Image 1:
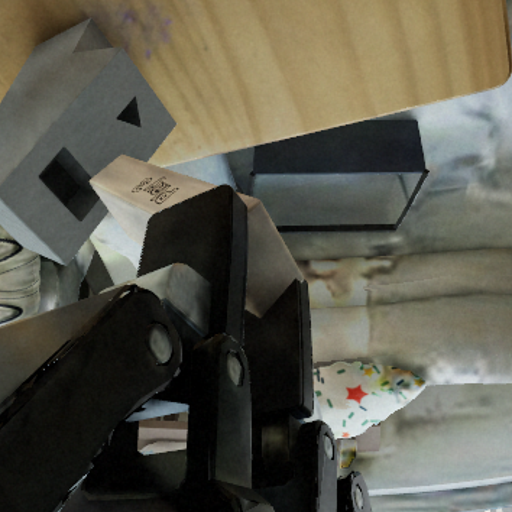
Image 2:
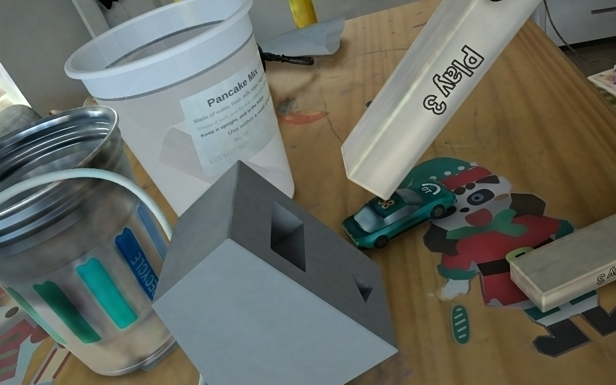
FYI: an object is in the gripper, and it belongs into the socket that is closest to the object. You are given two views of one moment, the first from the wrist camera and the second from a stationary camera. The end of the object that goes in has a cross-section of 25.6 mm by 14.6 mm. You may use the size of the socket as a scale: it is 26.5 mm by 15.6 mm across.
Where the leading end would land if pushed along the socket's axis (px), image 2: [288, 233]
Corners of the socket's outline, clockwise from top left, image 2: [272, 198], [303, 222], [305, 273], [270, 248]
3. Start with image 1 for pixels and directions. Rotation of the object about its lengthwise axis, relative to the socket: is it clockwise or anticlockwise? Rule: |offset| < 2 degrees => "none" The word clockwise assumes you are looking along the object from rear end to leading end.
Clockwise
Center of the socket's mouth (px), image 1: [72, 184]
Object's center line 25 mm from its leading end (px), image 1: [159, 213]
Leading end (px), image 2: [361, 173]
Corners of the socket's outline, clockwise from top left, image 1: [64, 145], [104, 192], [80, 222], [37, 176]
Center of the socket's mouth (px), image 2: [288, 234]
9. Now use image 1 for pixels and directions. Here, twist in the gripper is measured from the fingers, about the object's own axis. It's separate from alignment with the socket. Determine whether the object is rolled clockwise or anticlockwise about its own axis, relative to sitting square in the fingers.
Clockwise
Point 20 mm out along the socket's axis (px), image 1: [102, 191]
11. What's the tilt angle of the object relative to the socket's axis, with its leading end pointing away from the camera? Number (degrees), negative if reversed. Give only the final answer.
12.7
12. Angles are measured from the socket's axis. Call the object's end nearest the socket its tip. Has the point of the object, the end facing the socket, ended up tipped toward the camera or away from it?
Away from it
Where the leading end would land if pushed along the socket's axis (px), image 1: [72, 184]
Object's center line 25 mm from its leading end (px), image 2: [410, 107]
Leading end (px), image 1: [125, 196]
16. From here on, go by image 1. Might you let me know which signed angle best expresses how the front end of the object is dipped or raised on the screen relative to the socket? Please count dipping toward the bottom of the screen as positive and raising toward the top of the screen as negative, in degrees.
-6.0°
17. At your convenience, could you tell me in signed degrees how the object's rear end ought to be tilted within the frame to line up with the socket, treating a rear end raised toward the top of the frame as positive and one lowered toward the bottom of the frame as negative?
+6.0°
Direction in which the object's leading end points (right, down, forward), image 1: [-0.46, -0.13, 0.88]
